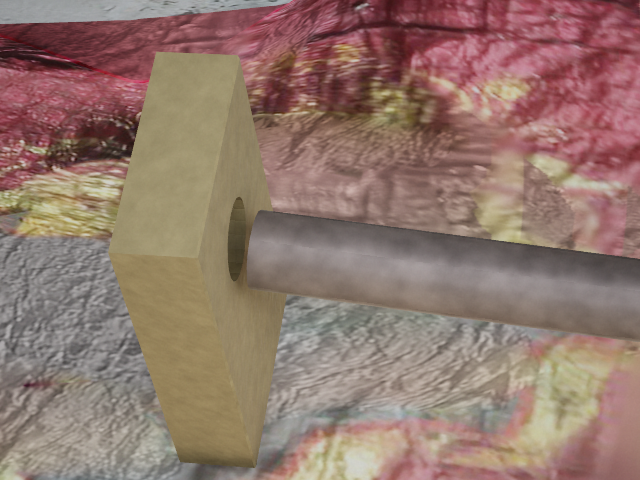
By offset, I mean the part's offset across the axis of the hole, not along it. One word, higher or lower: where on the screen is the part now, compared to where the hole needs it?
lower

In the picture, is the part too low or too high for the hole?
It's too low in the picture.

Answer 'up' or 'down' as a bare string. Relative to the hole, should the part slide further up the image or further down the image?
up

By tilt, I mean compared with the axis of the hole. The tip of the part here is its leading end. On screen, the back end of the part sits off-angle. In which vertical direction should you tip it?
Up

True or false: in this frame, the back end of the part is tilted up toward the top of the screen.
False

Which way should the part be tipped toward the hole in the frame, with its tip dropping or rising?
dropping
